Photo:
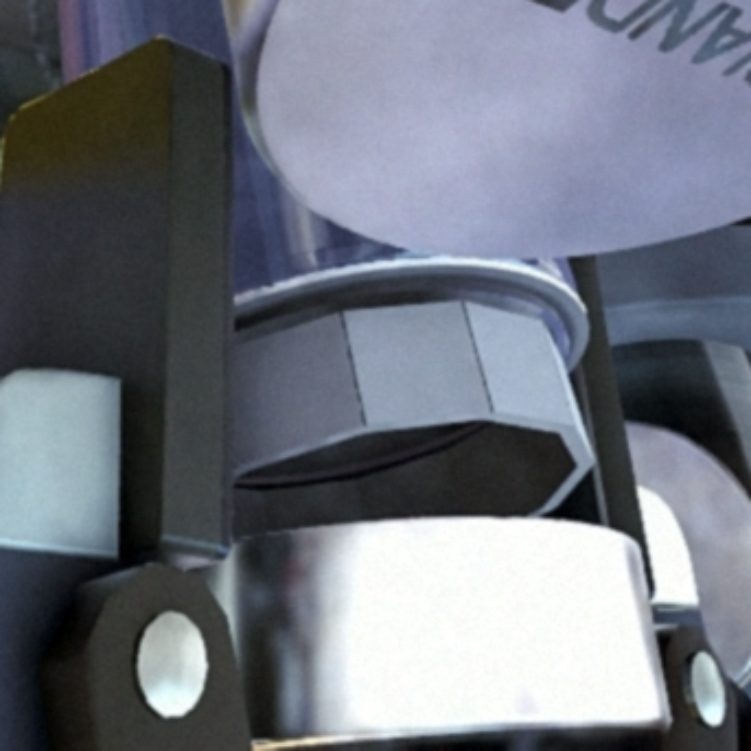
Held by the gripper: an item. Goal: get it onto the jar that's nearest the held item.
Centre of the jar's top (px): [371, 513]
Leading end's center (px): [364, 579]
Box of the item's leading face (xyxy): [84, 515, 639, 627]
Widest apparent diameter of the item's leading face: 557 px
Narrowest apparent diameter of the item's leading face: 101 px
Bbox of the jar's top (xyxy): [141, 414, 594, 594]
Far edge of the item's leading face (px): [377, 621]
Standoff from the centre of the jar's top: 0.005 m
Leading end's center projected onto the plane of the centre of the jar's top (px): [352, 519]
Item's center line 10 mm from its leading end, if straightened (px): [392, 720]
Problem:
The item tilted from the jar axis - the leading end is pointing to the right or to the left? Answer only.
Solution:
Right
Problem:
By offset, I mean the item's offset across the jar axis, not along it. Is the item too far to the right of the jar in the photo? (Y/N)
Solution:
N
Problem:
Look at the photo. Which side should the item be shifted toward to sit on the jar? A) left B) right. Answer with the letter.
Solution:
B
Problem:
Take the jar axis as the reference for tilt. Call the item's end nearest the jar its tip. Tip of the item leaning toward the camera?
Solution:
Yes
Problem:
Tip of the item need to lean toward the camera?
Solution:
No
